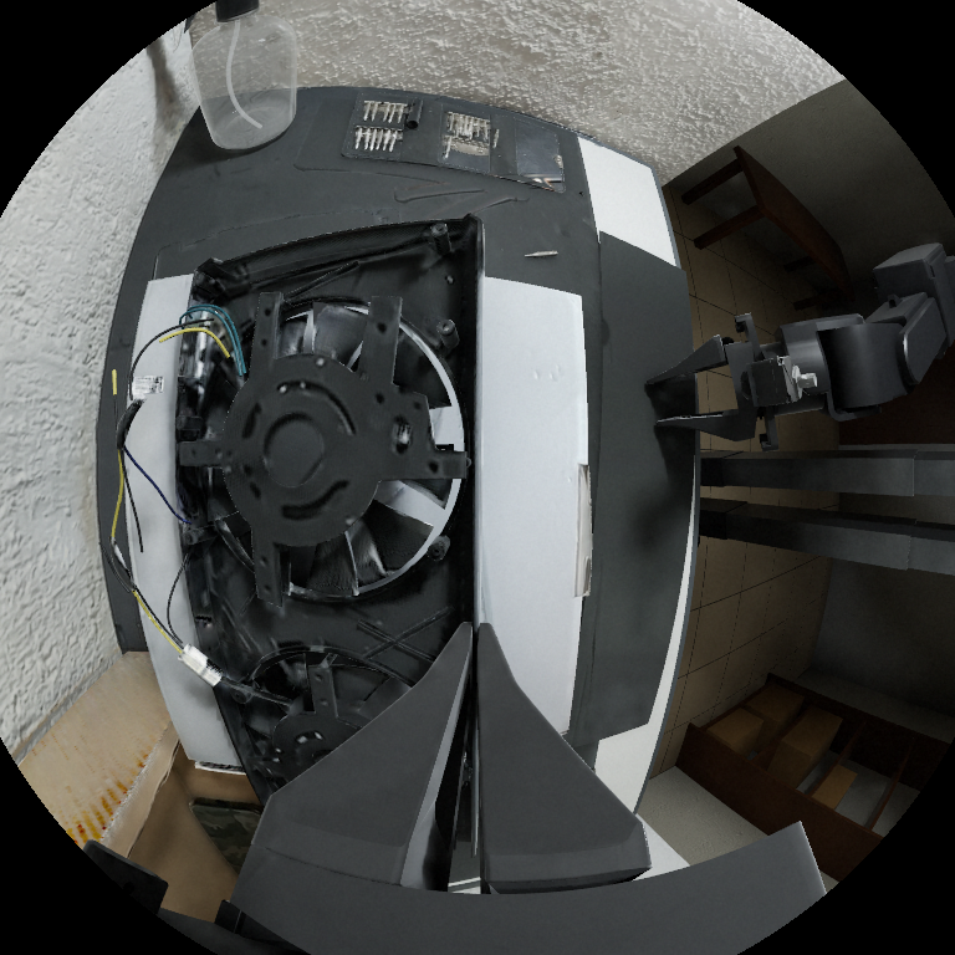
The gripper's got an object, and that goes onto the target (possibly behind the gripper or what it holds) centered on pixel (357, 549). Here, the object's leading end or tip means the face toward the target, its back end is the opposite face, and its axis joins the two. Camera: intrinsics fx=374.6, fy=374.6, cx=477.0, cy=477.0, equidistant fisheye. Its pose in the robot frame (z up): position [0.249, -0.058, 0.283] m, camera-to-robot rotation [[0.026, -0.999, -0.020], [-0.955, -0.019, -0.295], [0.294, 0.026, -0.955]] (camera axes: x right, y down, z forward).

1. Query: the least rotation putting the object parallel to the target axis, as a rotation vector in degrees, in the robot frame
[20, 3, 0]
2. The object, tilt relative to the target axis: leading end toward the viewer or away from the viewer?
Toward
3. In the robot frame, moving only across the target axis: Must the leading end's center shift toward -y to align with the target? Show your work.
Move to the right ≈ 8.0 mm, along [-0.22, -0.97, 0.00]
Move away from the viewer ≈ -19.2 mm, along [-0.97, 0.22, 0.00]
y: 8.0 × -0.97 + -19.2 × 0.22 = -12.0 mm
=> Yes
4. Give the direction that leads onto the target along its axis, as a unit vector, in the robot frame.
[0.00, 0.00, -1.00]
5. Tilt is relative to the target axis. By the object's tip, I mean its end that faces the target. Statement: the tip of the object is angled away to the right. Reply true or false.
true
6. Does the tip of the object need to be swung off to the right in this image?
No.
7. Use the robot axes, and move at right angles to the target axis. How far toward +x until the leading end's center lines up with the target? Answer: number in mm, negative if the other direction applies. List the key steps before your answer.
Move to the right ≈ 8.0 mm, along [-0.22, -0.97, 0.00]
Move away from the viewer ≈ -19.2 mm, along [-0.97, 0.22, 0.00]
x: 8.0 × -0.22 + -19.2 × -0.97 = 16.9 mm
=> +16.9
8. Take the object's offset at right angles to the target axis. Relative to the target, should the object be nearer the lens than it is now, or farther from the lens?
Nearer
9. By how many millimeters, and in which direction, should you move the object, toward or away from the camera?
19.2 mm toward the camera
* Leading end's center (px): (322, 614)
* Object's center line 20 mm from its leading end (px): (294, 641)
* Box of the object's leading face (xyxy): [214, 230, 484, 841]
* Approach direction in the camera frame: [-0.29, -0.03, 0.96]
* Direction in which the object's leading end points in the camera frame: [0.05, -0.06, 1.00]
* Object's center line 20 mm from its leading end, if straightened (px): (316, 640)
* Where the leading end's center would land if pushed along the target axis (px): (328, 591)
